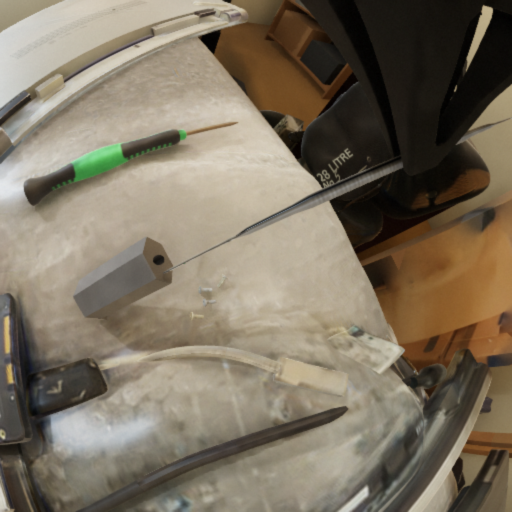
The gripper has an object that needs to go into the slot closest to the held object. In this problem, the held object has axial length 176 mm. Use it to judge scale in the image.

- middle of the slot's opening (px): (158, 259)
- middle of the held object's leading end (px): (164, 272)
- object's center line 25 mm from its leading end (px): (226, 241)
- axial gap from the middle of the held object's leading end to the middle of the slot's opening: 0.5 mm
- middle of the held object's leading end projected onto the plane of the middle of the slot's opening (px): (162, 273)

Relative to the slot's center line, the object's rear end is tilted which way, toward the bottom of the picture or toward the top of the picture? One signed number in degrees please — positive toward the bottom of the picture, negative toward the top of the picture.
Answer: 0

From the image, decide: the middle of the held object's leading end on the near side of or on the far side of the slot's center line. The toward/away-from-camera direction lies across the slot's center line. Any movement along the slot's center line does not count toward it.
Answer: near side

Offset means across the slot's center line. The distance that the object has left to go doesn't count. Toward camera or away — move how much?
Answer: 2.1 mm away from the camera.
